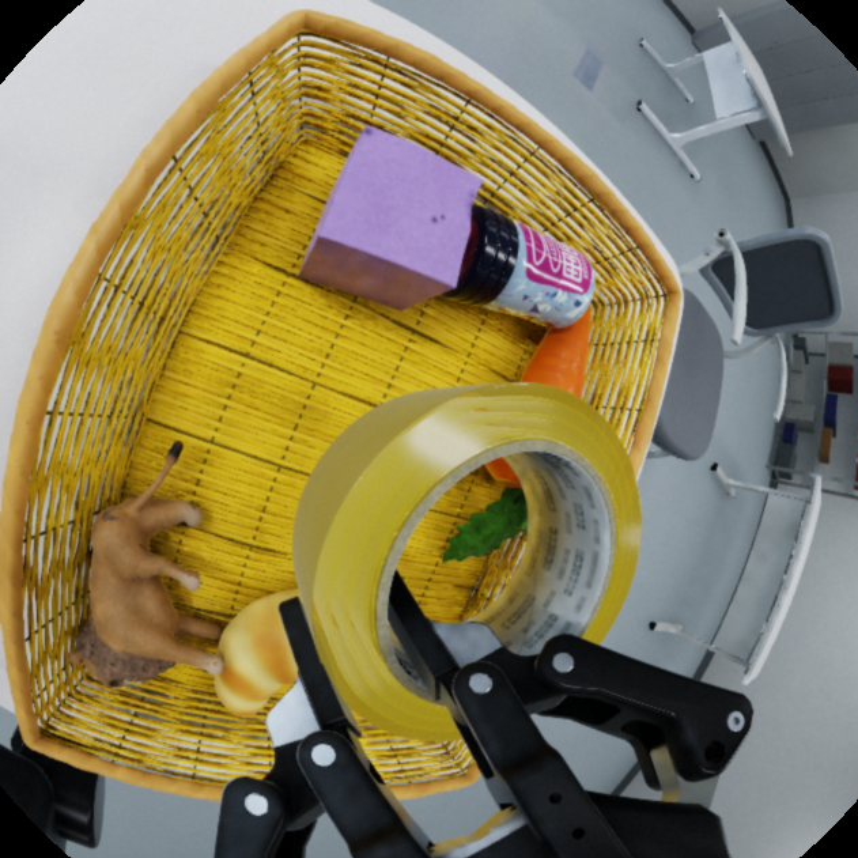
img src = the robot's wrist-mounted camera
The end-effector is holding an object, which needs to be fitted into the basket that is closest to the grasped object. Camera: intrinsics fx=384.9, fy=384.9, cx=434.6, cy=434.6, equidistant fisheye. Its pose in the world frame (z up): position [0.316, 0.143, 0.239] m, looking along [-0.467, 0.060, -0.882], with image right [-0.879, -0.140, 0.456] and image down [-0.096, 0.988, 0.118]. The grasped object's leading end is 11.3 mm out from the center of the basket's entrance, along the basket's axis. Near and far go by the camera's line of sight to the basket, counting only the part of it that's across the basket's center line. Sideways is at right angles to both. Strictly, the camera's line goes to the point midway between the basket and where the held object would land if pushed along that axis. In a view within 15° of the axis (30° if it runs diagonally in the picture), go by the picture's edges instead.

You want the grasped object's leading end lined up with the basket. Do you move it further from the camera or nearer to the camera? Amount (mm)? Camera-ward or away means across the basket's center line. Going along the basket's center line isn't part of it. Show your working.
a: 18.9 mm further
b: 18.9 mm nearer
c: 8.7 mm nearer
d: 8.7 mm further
Leading end at (446, 541), basket at (403, 498)
Gap along the axis ≈ 11.3 mm
Pushed straight in, it lands at (432, 531)
Its miss has a component of 42.4 px further from the camera
Scale that way ≈ 2.24 px/mm
Offset = 42.4 / 2.24 = 18.9 mm
Final answer: b
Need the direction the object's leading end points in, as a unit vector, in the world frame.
[-0.03, 0.05, -1.00]
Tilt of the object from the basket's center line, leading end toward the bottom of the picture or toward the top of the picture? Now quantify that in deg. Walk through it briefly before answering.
Leading end at (446, 541)
30 mm back along its center line: (490, 570)
If it were straight, that would be at (492, 574)
The difference has a component of 2.4 px toward the top of the picture
At about 3.24 px/mm, that's 2.4 / 3.24 = 0.7 mm
Its back end leans asin(0.7 / 30) = 1° that way, so its leading end points toward the bottom of the picture
Final answer: down, 1°
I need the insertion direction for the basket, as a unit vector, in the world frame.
[0.00, 0.00, -1.00]
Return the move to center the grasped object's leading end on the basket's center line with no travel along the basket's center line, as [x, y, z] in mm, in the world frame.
[14.2, -13.2, 0.0]
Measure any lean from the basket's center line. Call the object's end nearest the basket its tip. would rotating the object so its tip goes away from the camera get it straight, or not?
no
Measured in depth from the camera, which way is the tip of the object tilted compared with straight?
Away from the camera
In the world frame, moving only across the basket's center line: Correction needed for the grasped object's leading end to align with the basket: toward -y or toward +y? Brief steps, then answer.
Move toward the bottom of the picture ≈ -3.8 mm, along [0.52, 0.85, 0.00]
Move further from the camera ≈ -18.9 mm, along [-0.85, 0.52, 0.00]
y: -3.8 × 0.85 + -18.9 × 0.52 = -13.1 mm
Final answer: -y
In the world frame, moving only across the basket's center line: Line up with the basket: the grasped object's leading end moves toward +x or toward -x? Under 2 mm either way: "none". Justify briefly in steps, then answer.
Move toward the bottom of the picture ≈ -3.8 mm, along [0.52, 0.85, 0.00]
Move further from the camera ≈ -18.9 mm, along [-0.85, 0.52, 0.00]
x: -3.8 × 0.52 + -18.9 × -0.85 = 14.1 mm
Final answer: +x
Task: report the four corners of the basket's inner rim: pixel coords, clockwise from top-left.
(328, 2), (678, 288), (472, 786), (34, 744)
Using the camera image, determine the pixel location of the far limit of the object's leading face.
(530, 596)
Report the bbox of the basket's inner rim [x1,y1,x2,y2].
[34, 2, 678, 786]
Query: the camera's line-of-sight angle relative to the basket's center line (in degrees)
28°
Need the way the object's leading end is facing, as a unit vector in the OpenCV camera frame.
[-0.43, -0.07, 0.90]
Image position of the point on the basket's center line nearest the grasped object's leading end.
(416, 507)
